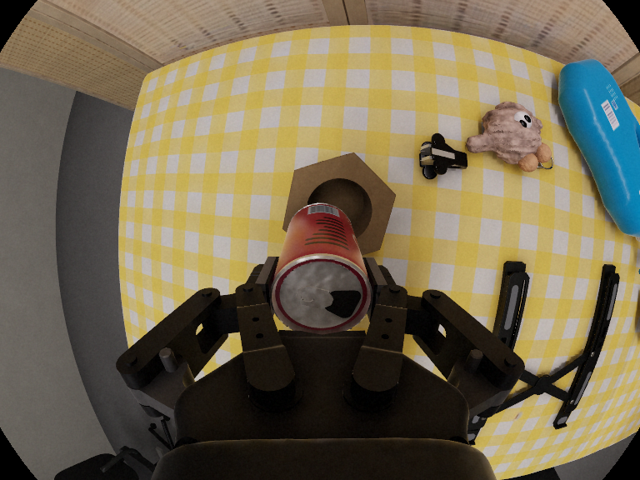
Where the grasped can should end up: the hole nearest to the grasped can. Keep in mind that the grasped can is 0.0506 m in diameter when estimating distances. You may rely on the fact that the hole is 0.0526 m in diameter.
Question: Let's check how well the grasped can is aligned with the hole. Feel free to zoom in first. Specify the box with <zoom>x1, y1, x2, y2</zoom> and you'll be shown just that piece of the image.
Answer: <zoom>210, 150, 390, 330</zoom>
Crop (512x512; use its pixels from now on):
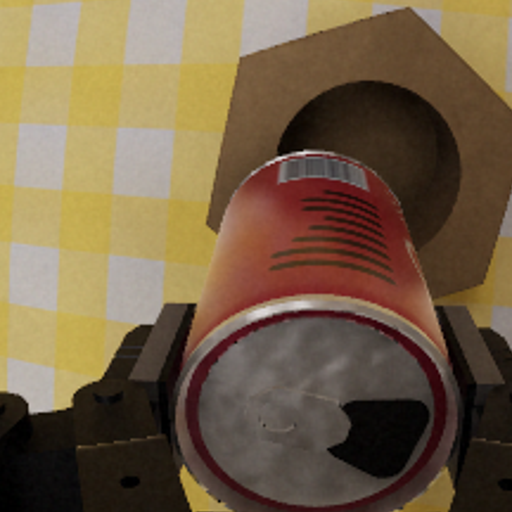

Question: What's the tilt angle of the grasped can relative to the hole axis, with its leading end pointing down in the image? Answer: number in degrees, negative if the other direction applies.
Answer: -7

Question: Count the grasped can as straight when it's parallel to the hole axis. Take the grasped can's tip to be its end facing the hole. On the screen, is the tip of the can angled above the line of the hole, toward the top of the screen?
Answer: Yes

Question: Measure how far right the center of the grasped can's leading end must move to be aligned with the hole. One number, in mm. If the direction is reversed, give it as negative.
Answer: 15.3

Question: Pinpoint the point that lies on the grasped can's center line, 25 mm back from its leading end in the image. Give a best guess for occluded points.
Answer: (314, 277)

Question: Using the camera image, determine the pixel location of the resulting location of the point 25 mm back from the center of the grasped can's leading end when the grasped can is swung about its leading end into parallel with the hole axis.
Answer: (315, 266)

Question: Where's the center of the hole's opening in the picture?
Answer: (368, 175)

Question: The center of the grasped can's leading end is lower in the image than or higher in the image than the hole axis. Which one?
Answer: lower

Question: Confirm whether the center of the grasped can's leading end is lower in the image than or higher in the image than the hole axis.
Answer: lower

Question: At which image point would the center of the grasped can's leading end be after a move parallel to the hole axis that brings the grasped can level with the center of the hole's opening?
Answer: (313, 231)

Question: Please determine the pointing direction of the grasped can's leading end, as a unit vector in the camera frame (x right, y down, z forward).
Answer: [0.00, -0.41, 0.91]

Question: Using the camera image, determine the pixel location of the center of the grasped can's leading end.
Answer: (313, 237)
